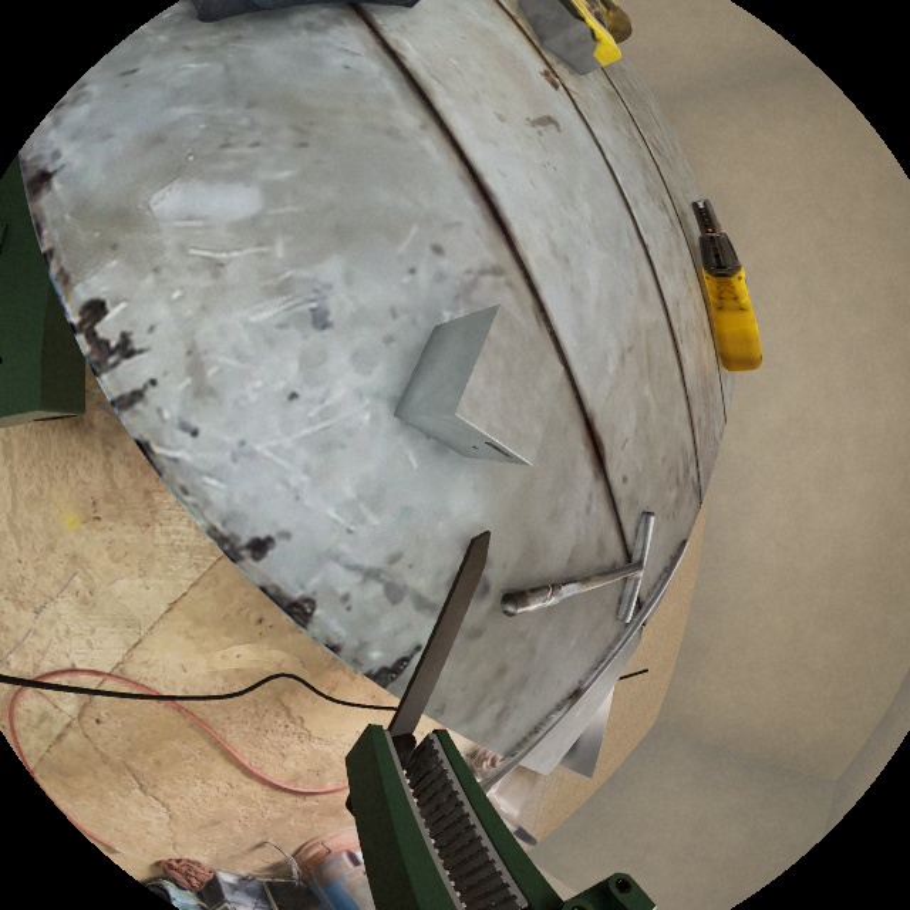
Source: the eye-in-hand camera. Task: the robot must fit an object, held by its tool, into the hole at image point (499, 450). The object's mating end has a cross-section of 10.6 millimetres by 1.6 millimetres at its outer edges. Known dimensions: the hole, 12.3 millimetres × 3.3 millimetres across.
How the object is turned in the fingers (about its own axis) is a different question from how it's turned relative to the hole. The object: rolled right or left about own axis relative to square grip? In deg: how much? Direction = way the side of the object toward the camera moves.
Right, 21°
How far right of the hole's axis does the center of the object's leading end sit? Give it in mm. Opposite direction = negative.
6
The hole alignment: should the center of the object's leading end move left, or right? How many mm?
Left, 6 mm
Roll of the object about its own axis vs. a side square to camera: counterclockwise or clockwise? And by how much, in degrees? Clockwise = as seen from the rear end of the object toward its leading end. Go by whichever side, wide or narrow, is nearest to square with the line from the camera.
Counterclockwise, 34°
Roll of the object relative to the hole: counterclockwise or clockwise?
Clockwise
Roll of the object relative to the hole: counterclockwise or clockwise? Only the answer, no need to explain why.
Clockwise
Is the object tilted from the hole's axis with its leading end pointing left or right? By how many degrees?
Right, 1°
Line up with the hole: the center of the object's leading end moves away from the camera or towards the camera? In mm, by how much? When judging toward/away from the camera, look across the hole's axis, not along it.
Away, 8 mm
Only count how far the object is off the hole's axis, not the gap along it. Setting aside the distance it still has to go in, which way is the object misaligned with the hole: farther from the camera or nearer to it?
Nearer
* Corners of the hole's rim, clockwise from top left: (484, 442), (490, 442), (513, 457), (506, 456)
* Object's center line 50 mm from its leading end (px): (427, 673)
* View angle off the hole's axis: 76°
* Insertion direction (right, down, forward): [0.36, -0.91, 0.19]
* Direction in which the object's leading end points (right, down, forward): [0.37, -0.91, 0.18]
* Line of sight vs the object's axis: 89°
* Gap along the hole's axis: 27 mm
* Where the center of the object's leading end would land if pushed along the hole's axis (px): (517, 449)
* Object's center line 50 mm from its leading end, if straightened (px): (429, 674)
